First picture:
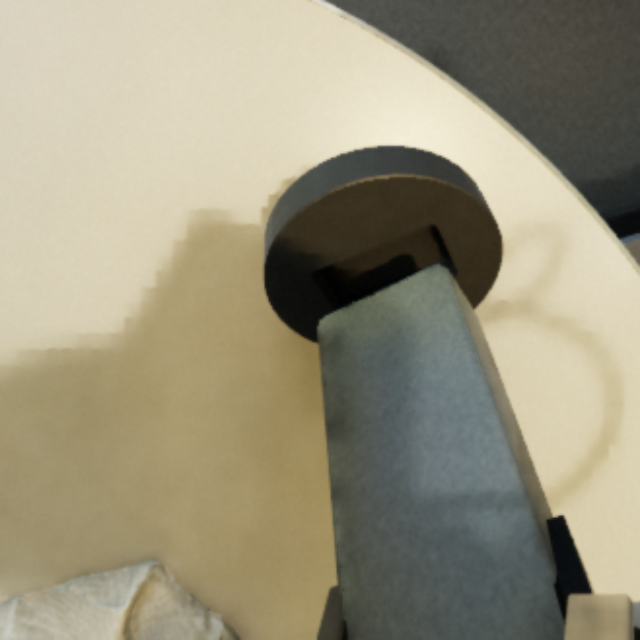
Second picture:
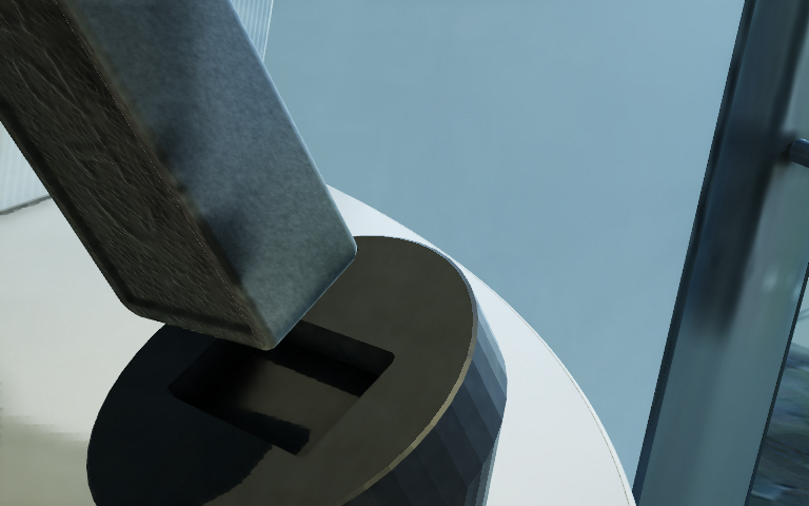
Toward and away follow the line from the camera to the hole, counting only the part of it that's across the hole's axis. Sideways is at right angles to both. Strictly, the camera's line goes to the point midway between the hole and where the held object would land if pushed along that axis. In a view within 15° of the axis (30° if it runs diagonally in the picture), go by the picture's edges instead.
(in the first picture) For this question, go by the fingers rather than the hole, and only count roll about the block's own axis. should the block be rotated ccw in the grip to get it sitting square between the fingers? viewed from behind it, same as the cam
no
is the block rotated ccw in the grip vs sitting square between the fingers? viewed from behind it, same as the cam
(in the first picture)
yes
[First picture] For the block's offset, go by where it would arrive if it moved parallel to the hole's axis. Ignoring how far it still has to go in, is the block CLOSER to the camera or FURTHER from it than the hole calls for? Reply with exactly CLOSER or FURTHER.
CLOSER
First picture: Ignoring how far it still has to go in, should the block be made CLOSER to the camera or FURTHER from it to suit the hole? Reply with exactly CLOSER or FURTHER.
FURTHER
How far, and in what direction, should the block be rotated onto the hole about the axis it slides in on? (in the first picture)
5 degrees clockwise
